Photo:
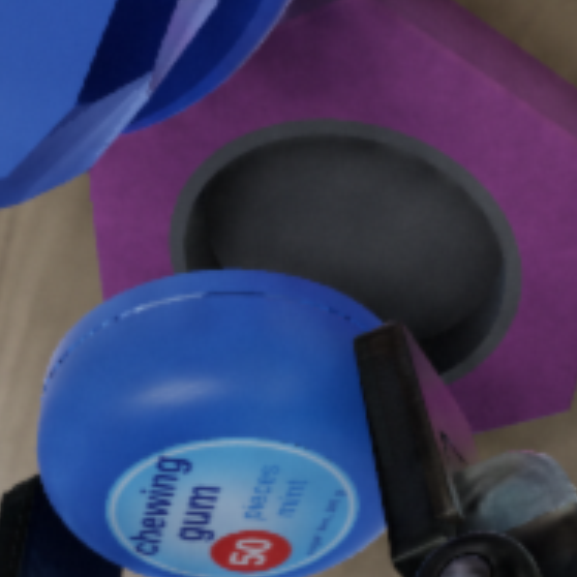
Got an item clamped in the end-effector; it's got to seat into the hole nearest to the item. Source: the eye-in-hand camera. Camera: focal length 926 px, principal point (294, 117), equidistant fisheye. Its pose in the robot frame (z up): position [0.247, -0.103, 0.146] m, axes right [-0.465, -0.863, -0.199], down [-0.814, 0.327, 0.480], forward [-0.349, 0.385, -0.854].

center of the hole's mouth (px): (340, 276)
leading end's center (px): (228, 404)
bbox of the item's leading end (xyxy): [47, 262, 408, 510]
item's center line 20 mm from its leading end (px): (233, 511)
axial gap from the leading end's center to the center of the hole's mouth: 35 mm
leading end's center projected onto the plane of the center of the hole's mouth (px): (278, 264)
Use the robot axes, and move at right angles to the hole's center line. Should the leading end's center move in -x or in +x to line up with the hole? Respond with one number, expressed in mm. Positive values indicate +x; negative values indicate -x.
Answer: -6
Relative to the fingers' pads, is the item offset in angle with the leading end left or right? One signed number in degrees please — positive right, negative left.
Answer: 1
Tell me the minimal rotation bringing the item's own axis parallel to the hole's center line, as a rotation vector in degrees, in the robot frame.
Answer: [-14, 8, 0]
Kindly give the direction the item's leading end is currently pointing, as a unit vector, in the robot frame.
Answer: [0.14, 0.24, -0.96]
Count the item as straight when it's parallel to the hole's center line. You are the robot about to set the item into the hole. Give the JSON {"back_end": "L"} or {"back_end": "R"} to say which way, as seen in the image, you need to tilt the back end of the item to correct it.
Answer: {"back_end": "L"}
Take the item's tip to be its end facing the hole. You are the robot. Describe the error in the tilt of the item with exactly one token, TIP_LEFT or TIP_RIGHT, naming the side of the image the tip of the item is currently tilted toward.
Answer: TIP_LEFT
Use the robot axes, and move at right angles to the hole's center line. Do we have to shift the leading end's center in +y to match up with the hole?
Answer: no
